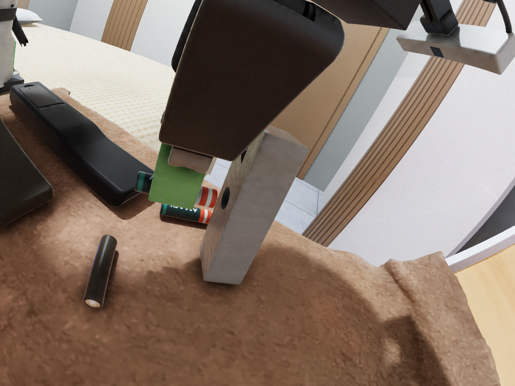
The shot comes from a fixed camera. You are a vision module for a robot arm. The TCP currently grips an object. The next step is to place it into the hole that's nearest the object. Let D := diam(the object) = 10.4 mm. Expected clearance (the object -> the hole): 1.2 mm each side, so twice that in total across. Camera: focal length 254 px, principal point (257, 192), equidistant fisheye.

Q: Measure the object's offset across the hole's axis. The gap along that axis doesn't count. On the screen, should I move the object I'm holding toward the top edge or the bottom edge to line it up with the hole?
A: top
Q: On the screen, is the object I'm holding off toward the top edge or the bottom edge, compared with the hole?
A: bottom
